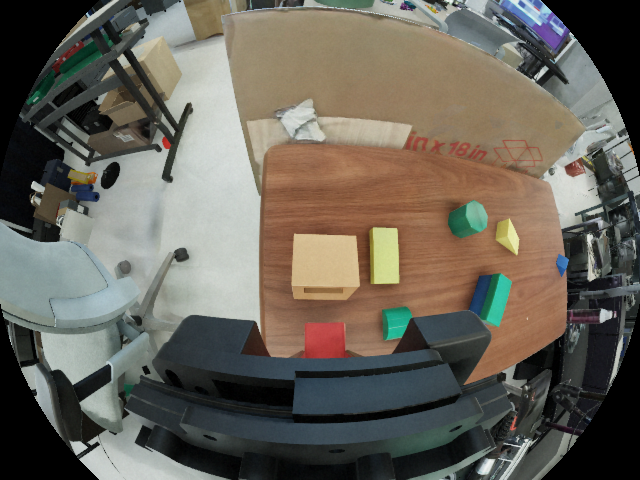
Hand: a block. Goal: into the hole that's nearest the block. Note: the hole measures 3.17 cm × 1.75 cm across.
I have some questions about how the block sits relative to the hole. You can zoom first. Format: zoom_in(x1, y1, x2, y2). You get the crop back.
zoom_in(290, 280, 390, 380)
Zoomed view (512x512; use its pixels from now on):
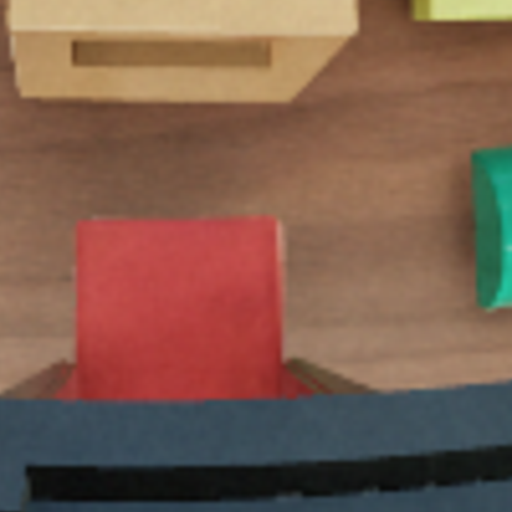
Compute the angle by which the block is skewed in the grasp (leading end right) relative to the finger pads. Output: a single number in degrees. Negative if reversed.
0
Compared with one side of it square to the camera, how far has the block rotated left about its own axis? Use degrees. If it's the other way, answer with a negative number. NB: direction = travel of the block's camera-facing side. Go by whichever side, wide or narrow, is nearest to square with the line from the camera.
+7
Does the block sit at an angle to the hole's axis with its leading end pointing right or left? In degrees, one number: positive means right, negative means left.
0
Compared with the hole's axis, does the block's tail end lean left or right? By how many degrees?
0 degrees
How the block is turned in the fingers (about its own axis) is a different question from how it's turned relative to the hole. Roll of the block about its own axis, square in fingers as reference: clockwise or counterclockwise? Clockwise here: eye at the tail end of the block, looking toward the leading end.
counterclockwise
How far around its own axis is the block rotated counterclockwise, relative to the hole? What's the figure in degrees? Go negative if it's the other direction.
+13
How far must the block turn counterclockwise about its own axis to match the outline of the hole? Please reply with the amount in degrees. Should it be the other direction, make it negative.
-13
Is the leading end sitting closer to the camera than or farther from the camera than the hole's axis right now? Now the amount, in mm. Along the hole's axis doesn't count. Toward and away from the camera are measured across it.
Hard to tell from this view: probably between 12.0 mm closer and 2.0 mm farther. A closer look or another angle would help.
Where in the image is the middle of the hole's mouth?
[177, 55]
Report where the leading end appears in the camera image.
[181, 220]
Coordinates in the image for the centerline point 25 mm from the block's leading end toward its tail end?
[183, 390]
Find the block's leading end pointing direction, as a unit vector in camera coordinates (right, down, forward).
[-0.01, -0.91, 0.42]
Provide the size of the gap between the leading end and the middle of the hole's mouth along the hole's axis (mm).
25.0 mm
